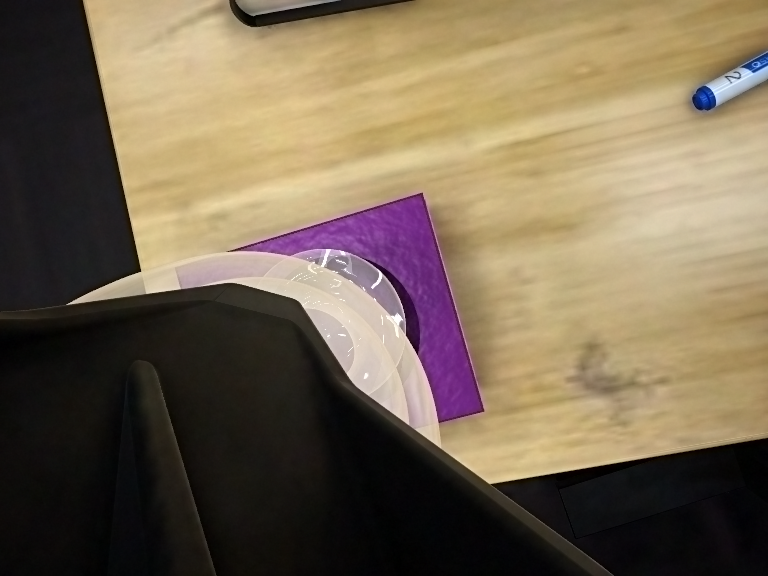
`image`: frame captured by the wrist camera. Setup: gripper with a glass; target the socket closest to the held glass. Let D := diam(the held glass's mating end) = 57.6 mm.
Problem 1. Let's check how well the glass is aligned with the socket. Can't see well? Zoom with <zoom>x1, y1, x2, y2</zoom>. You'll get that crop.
<zoom>150, 140, 510, 500</zoom>
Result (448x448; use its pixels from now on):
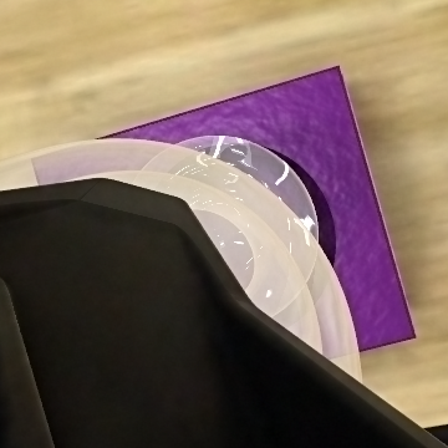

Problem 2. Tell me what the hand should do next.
Tilt the glass's rear end 12 degrees up in the image, pivoting on its leading end. Shift the glass 3.1 mm right and 3.8 mm down in the image. Then guide it straight in.
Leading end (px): [220, 232]
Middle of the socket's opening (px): [236, 242]
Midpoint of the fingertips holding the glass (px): [119, 232]
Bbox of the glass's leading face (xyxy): [125, 135, 318, 323]
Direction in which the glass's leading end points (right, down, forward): [0.11, -0.23, 0.97]

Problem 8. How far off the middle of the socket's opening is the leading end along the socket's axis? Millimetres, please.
Can't tell exactly from nearly end-on: roughly 0 to 16 mm. A look from the side would settle it.
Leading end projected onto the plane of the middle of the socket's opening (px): [226, 229]
